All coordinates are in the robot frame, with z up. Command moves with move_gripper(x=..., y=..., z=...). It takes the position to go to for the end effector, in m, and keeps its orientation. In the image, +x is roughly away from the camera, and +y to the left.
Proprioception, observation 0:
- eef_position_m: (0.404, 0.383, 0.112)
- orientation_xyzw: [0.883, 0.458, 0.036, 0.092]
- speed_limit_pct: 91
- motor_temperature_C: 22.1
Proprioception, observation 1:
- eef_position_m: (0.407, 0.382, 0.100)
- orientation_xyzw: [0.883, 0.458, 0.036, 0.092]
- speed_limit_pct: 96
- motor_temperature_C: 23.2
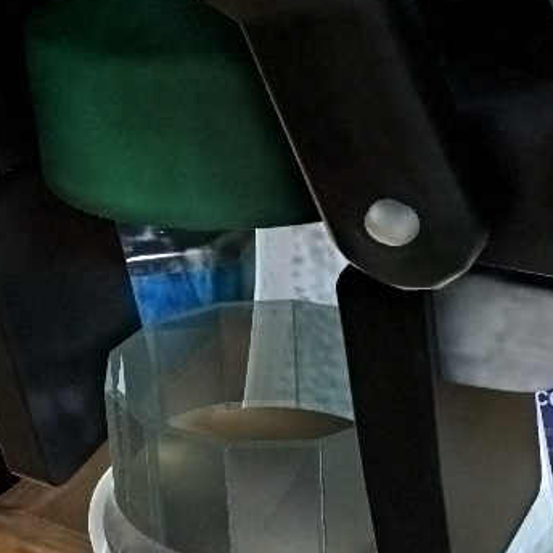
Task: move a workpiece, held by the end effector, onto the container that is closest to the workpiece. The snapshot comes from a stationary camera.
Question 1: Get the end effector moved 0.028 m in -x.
move_gripper(x=0.379, y=0.382, z=0.100)
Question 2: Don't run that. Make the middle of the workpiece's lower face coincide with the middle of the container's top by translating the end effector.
move_gripper(x=0.409, y=0.381, z=0.076)
